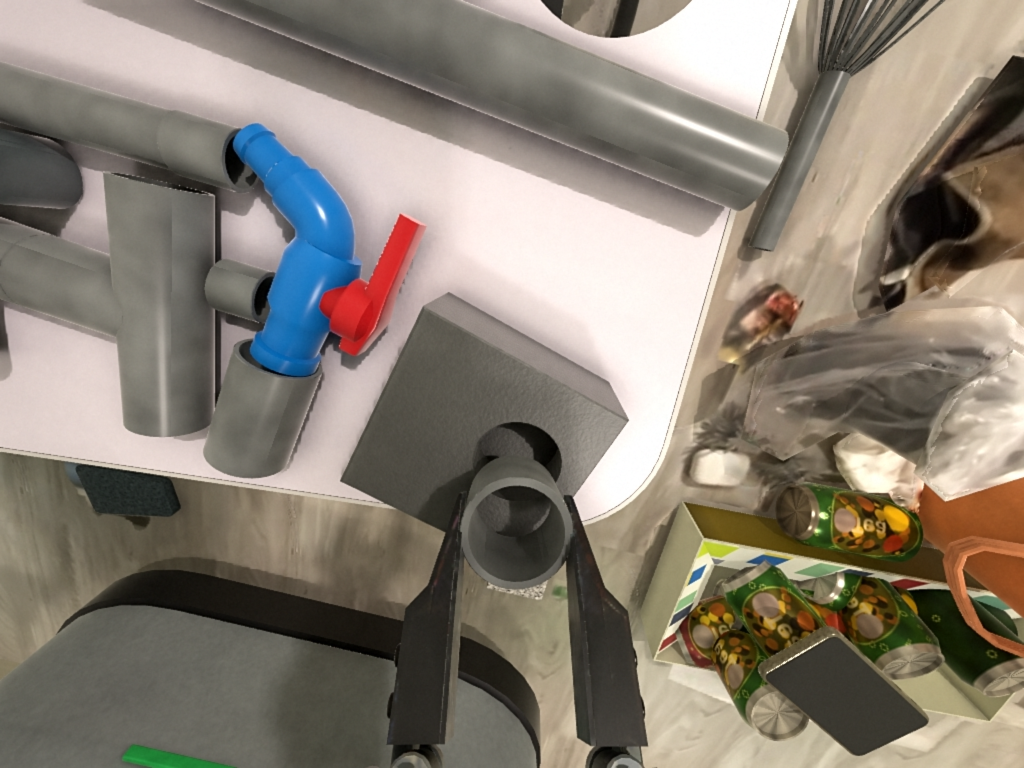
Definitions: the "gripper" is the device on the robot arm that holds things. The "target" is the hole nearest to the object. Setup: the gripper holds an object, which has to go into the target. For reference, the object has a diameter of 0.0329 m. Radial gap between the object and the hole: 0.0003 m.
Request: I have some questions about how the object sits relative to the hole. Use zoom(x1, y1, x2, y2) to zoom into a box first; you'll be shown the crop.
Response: zoom(380, 340, 690, 650)
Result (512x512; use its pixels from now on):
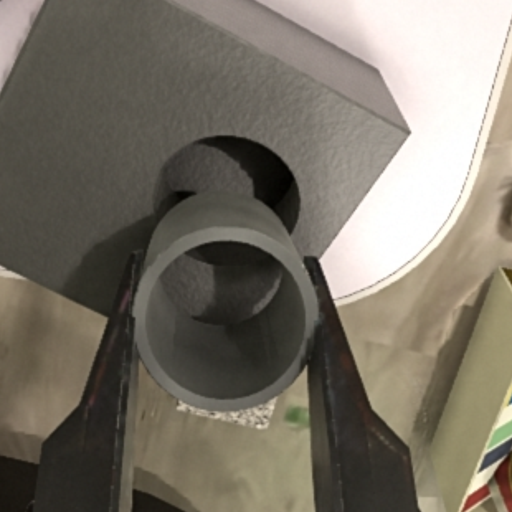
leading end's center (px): (220, 262)
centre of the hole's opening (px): (225, 203)
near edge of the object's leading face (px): (225, 189)
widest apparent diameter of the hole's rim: 148 px
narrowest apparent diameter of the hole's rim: 130 px
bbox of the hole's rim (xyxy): [152, 135, 300, 266]
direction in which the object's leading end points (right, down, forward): [-0.02, -0.02, 1.00]
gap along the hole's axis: 5.8 mm
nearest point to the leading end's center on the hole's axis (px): (224, 216)
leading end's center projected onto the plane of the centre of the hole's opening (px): (221, 248)
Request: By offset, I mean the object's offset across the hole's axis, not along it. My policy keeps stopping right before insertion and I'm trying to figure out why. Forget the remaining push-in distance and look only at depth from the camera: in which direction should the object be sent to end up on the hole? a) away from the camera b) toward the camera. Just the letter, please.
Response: b
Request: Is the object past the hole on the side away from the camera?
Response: Yes
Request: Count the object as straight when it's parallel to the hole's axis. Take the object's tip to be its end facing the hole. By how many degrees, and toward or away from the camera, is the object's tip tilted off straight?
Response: 18 degrees, away from the camera.
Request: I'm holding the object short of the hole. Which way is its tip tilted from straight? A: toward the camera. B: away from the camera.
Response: B
